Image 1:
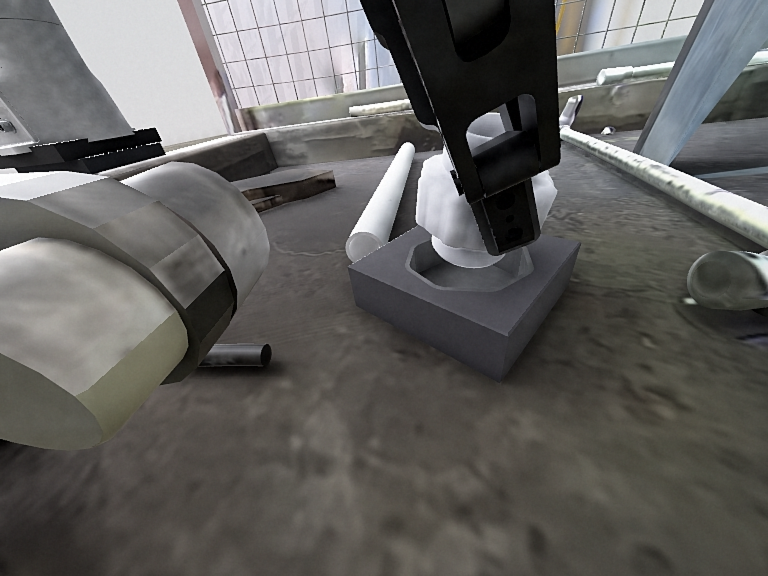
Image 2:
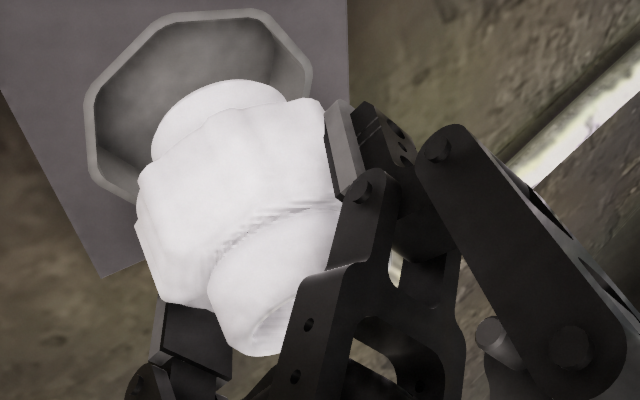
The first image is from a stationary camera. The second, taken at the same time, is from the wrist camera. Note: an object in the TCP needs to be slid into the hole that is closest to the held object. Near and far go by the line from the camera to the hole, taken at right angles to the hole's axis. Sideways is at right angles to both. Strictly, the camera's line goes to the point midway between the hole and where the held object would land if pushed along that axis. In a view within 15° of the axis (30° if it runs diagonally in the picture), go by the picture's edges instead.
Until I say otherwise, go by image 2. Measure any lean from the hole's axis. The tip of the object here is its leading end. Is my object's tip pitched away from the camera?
No.
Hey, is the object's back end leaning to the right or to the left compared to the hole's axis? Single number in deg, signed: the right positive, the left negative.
-7.0
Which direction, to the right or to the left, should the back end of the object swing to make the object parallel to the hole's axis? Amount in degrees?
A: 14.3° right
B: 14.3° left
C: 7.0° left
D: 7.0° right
D
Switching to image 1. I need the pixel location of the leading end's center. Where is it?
[467, 246]
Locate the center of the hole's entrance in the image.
[465, 256]
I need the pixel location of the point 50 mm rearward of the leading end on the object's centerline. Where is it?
[488, 160]
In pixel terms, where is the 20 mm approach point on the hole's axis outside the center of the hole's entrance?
[467, 225]
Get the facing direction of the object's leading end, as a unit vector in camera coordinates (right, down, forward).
[0.01, 0.70, 0.72]
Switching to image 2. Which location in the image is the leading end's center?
[219, 128]
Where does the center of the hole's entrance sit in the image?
[206, 120]
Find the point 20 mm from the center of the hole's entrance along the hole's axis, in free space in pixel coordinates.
[232, 159]
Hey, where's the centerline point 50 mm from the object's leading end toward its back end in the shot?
[287, 266]
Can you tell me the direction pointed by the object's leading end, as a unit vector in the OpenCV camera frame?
[-0.43, -0.77, 0.47]
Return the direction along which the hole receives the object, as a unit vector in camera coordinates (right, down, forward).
[-0.49, -0.62, 0.61]
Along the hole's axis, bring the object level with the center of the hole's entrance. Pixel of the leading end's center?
[211, 117]
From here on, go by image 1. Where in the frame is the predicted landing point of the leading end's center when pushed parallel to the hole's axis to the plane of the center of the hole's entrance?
[466, 255]
